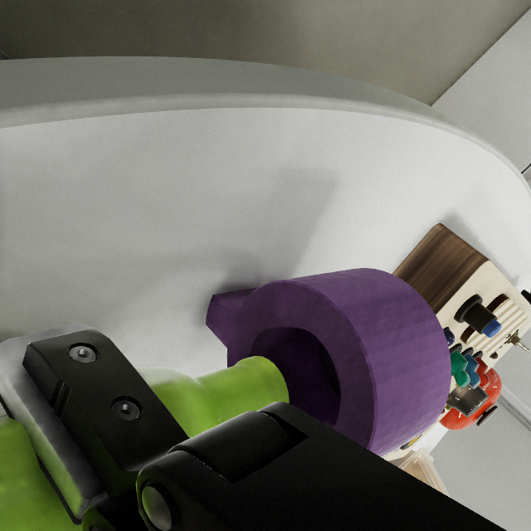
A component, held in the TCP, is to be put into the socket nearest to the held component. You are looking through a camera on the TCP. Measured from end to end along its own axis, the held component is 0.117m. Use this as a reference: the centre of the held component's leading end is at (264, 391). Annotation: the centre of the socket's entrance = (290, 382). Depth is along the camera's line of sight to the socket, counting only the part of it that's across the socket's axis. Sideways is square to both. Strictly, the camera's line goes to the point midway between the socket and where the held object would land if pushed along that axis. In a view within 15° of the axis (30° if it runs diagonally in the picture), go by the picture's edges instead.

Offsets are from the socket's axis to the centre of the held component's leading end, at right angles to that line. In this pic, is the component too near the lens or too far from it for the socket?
Too far
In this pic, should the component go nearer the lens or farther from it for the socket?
Nearer
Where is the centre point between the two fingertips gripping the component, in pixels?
(25, 409)
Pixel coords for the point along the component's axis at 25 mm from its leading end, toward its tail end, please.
(192, 415)
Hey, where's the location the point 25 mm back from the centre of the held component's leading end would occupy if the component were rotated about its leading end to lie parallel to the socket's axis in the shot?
(193, 416)
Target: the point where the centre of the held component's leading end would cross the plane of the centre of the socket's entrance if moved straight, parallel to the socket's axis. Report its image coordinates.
(268, 390)
